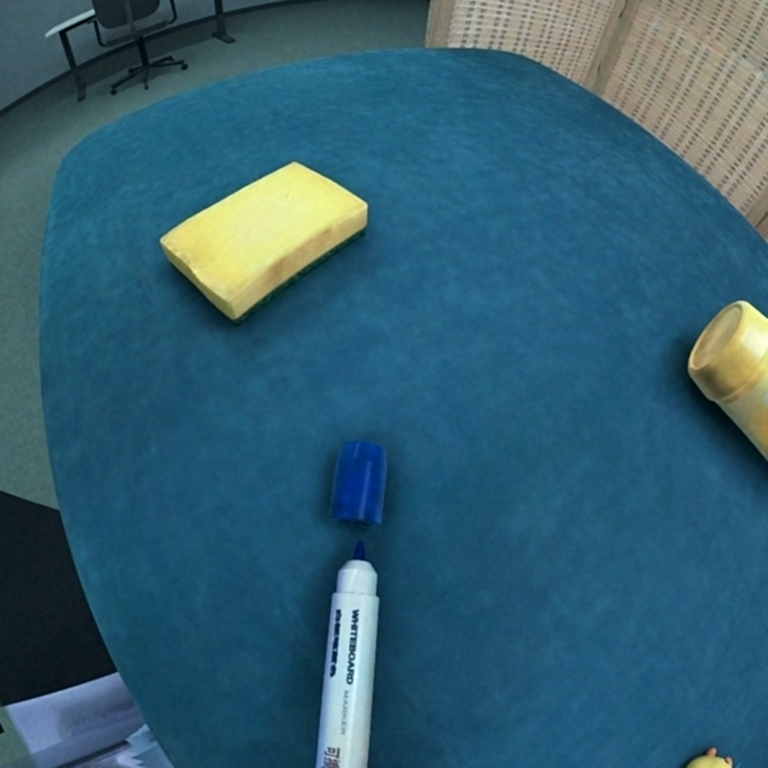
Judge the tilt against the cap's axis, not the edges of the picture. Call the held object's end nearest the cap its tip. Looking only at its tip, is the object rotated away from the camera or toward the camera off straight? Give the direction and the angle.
Away from the camera, 15°

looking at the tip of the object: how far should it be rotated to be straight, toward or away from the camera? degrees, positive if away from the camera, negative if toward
-15°

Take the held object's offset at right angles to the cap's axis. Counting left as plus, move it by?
3.0 mm
